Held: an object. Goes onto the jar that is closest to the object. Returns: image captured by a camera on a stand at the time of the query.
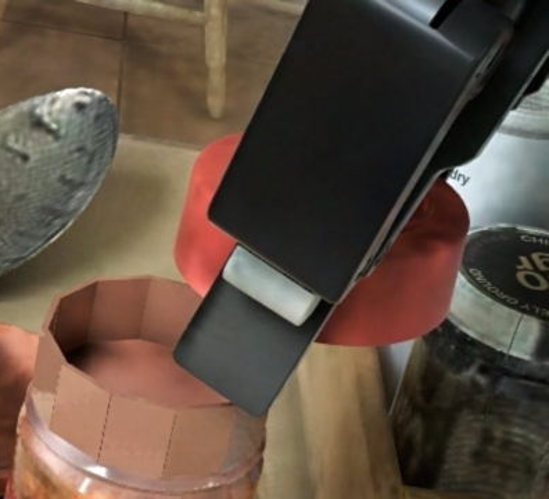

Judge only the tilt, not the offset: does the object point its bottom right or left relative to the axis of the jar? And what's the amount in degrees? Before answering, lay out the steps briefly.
Bottom at (311, 272)
10 mm back along its center line: (321, 229)
If it were straight, that would be at (322, 229)
The difference has a component of 0.9 px left
At about 5.08 px/mm, that's 0.9 / 5.08 = 0.2 mm
Its rear end leans asin(0.2 / 10) = 1° that way, so its bottom points right
=> Right, 1°
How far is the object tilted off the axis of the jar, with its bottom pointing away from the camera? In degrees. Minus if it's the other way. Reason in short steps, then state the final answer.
Bottom at (311, 272)
10 mm back along its center line: (321, 229)
If it were straight, that would be at (322, 229)
The difference has a component of 0.6 px away from the camera
At about 2.34 px/mm, that's 0.6 / 2.34 = 0.3 mm
Its rear end leans asin(0.3 / 10) = 2° that way, so its bottom points toward the camera
=> -2
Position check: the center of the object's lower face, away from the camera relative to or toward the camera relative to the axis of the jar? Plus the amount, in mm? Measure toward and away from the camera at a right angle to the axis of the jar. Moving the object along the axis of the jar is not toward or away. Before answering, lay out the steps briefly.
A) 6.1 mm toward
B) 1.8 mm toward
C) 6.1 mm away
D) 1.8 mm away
Bottom at (311, 272), jar at (162, 338)
Gap along the axis ≈ 19.4 mm
Pushed straight on, it lands at (291, 352)
Its miss has a component of 15.7 px away from the camera
Scale that way ≈ 2.56 px/mm
Offset = 15.7 / 2.56 = 6.1 mm
=> C
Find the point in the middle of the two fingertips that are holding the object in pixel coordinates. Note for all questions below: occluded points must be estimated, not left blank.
(270, 334)
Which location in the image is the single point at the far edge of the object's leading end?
(321, 212)
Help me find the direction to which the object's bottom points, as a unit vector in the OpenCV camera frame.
[-0.15, 0.87, 0.47]
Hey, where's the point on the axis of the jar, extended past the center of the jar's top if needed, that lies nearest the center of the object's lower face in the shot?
(179, 257)
